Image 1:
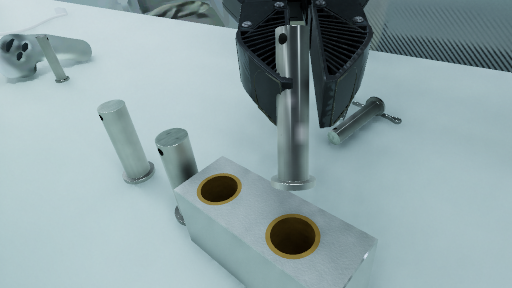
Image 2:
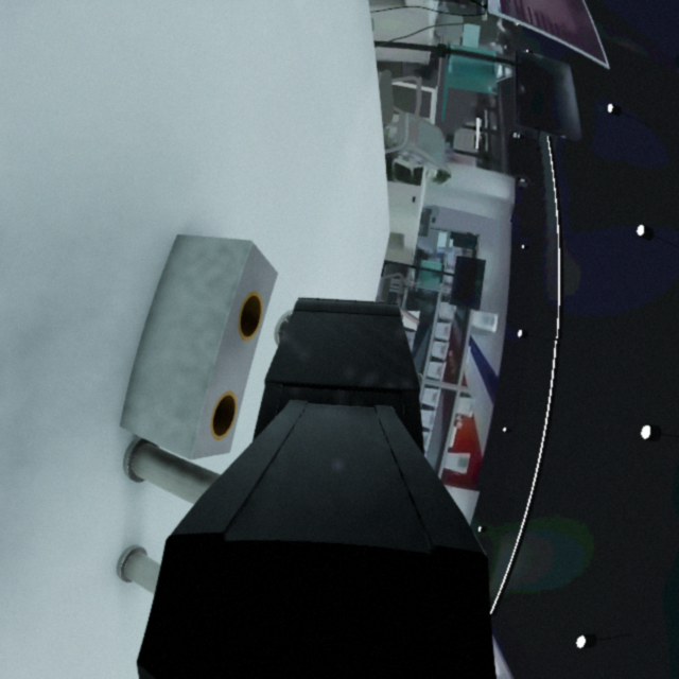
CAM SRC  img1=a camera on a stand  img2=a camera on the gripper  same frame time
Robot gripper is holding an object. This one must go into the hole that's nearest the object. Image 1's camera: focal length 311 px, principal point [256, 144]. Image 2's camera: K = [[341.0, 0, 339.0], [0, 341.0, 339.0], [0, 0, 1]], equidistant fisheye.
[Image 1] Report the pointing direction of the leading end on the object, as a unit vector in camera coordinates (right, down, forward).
[0.02, 0.99, 0.15]
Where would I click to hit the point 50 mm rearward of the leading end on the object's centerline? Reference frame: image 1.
[292, 63]
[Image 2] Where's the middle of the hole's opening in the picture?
[251, 316]
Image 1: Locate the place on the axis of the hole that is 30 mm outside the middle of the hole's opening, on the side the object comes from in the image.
[290, 187]
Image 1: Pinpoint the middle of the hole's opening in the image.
[292, 234]
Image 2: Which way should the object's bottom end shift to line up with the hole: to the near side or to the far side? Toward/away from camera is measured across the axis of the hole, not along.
far side
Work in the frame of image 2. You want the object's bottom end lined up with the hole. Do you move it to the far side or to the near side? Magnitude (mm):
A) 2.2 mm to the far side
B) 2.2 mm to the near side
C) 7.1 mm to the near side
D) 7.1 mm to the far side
D
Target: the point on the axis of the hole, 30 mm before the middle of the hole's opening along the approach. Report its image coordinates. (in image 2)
[308, 327]
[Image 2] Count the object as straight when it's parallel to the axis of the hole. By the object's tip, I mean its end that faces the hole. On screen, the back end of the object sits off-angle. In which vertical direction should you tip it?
Up
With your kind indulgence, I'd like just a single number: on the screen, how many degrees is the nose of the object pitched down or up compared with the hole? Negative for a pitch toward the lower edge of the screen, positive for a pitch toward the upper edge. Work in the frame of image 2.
+11°
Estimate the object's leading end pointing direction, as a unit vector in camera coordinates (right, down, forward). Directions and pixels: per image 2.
[-0.73, -0.35, 0.59]
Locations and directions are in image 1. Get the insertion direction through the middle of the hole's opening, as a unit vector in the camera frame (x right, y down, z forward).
[0.10, 0.80, 0.59]
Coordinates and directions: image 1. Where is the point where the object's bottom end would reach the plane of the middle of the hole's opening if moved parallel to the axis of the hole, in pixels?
[294, 221]
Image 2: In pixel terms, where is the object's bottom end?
[290, 329]
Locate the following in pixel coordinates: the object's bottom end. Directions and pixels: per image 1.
[293, 184]
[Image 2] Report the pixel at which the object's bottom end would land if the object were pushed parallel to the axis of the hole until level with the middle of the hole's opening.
[243, 319]
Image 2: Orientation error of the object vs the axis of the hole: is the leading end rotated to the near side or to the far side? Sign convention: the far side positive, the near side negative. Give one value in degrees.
26
